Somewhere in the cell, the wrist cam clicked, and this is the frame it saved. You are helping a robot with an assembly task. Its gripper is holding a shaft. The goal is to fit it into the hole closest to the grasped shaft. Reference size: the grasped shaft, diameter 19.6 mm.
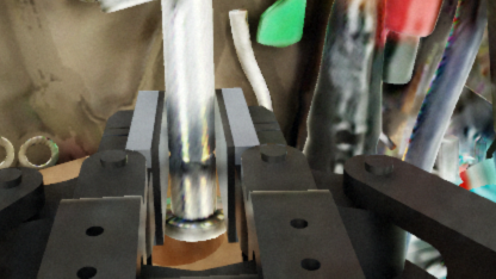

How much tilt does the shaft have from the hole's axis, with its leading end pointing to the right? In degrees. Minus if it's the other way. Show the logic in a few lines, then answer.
Leading end at (194, 224)
50 mm back along its center line: (188, 40)
If it were straight, that would be at (168, 44)
The difference has a component of 20.7 px to the right
At about 4.15 px/mm, that's 20.7 / 4.15 = 5.0 mm
Its tail end leans asin(5.0 / 50) = 6° that way, so its leading end points to the left
Final answer: -6
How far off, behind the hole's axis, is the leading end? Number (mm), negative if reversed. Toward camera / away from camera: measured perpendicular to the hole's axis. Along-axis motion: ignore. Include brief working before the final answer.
Leading end at (194, 224), hole at (180, 237)
Gap along the axis ≈ 1.5 mm
Pushed straight in, it lands at (195, 228)
Its miss has a component of 5.6 px away from the viewer
Scale that way ≈ 2.16 px/mm
Offset = 5.6 / 2.16 = 2.6 mm
Final answer: 2.6
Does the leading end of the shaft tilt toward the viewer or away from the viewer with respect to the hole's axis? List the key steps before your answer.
Leading end at (194, 224)
50 mm back along its center line: (188, 40)
If it were straight, that would be at (168, 44)
The difference has a component of 1.7 px away from the viewer
At about 1.14 px/mm, that's 1.7 / 1.14 = 1.5 mm
Its tail end leans asin(1.5 / 50) = 2° that way, so its leading end points toward the viewer
Final answer: Toward
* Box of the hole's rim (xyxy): [135, 211, 224, 265]
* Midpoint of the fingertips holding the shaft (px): (192, 136)
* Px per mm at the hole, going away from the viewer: 2.2
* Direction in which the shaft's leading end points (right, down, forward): [0.03, 0.96, 0.28]
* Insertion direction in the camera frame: [0.12, 0.94, 0.31]
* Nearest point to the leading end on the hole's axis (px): (179, 232)
